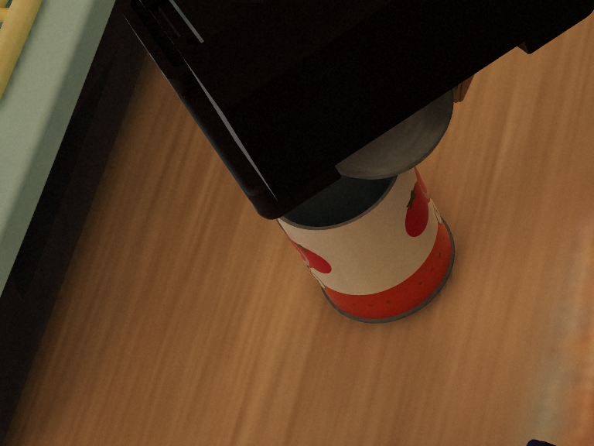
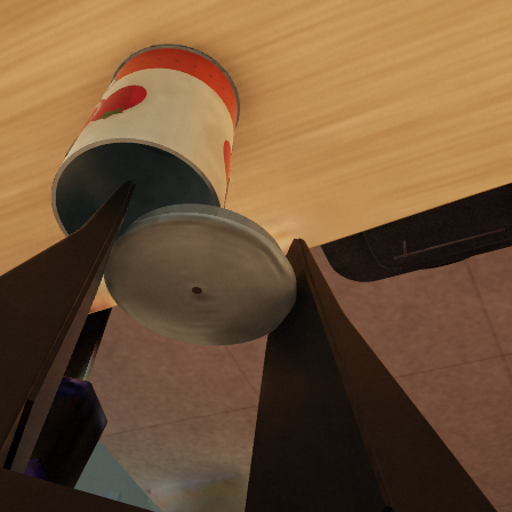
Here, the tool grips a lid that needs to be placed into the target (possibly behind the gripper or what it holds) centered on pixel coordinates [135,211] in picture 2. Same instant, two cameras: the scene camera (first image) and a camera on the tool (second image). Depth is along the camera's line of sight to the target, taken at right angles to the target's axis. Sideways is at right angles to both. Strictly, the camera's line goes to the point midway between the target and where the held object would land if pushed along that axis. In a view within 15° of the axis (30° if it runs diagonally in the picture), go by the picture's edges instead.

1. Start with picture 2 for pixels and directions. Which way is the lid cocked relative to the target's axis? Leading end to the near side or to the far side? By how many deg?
6 deg to the near side
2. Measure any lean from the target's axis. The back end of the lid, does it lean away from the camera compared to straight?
Yes
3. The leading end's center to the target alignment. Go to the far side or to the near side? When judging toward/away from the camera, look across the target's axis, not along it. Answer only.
near side
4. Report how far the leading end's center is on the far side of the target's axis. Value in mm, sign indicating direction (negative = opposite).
3.9
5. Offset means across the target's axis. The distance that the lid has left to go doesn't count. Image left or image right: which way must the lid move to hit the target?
Image left
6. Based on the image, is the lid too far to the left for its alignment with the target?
No
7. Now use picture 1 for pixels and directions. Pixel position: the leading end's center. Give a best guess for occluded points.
(380, 119)
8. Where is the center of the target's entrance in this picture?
(331, 167)
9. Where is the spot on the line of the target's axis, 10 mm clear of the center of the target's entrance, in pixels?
(320, 148)
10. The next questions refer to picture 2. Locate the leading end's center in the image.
(202, 263)
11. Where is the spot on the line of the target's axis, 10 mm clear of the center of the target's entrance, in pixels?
(125, 239)
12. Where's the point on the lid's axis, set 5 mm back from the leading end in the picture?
(199, 280)
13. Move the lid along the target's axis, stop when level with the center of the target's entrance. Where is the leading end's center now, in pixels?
(206, 241)
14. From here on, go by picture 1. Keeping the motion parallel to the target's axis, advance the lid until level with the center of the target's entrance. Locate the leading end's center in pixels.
(388, 133)
